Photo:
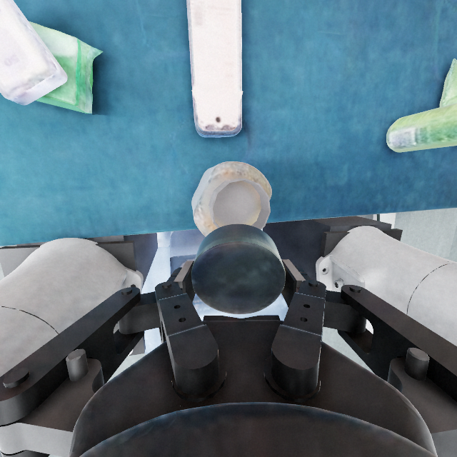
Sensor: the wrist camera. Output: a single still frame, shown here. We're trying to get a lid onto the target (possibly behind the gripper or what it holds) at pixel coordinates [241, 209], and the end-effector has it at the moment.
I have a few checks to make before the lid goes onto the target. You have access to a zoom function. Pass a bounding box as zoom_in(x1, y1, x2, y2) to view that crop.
zoom_in(130, 120, 340, 330)
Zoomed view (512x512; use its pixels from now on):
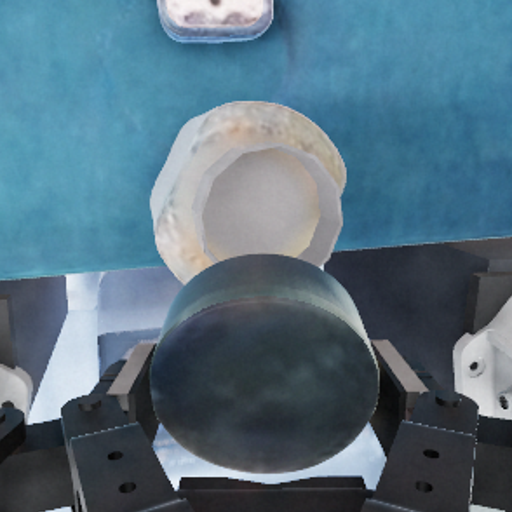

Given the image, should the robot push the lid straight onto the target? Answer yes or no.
No. Swing the lid's tail end 12° right and 12° up in the image, pivoting on its leading end. Move the lid 12.7 mm right and 32.1 mm up in the image. Then guide it straight on.
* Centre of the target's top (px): (272, 219)
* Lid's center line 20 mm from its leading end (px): (263, 385)
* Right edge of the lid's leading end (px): (361, 346)
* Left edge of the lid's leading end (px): (163, 337)
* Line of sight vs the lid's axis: 35°
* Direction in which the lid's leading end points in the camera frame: [0.02, -0.45, 0.89]
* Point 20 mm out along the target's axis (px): (288, 228)
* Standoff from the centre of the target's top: 36.2 mm
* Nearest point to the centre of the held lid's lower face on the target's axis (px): (304, 238)
